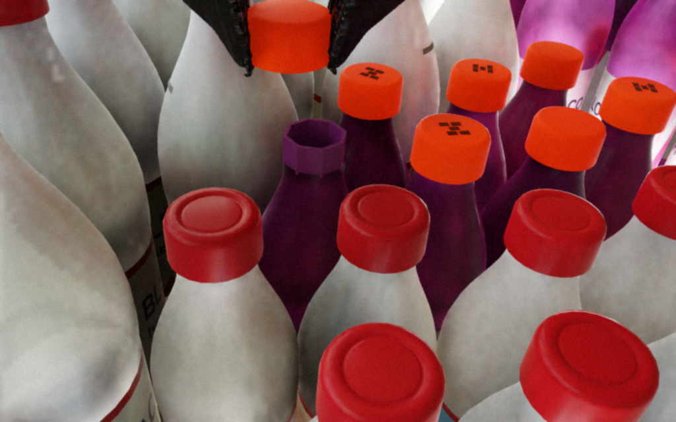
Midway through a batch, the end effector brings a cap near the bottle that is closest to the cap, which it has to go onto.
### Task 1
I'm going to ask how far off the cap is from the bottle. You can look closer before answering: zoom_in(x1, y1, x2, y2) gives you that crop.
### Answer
zoom_in(190, 0, 390, 200)
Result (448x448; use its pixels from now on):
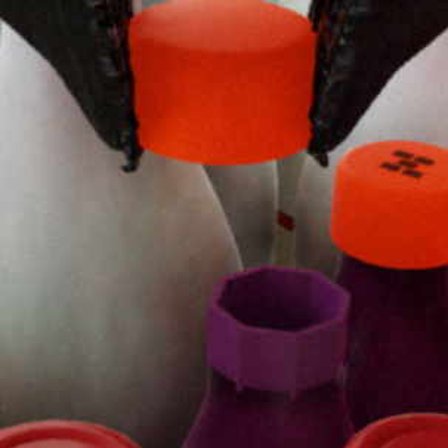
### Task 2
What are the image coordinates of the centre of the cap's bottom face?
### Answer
(222, 125)
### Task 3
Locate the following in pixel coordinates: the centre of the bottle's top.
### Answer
(279, 298)
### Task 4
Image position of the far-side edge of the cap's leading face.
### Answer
(225, 89)
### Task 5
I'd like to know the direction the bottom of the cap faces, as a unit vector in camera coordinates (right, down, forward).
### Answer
[-0.05, 0.79, 0.61]
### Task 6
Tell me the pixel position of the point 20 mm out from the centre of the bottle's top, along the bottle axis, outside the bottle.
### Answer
(284, 189)
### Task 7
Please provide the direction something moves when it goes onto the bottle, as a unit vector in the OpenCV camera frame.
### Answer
[-0.06, 0.79, 0.61]
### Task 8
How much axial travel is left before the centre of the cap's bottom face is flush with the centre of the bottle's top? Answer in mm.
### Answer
29.8 mm
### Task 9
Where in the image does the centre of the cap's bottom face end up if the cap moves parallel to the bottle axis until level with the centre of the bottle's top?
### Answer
(221, 292)
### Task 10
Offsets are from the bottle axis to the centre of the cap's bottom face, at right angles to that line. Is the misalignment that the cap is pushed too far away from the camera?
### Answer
Yes
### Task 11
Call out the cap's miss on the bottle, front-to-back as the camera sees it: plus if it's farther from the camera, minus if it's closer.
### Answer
+1.4 mm
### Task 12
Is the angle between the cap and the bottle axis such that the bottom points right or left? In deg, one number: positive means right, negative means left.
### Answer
1
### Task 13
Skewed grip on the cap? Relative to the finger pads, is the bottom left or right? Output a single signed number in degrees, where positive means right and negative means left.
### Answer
0
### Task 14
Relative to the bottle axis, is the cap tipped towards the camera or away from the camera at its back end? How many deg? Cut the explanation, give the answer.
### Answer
0 degrees
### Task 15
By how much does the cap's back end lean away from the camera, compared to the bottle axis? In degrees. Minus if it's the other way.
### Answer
0
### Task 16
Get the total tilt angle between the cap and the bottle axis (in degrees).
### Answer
1
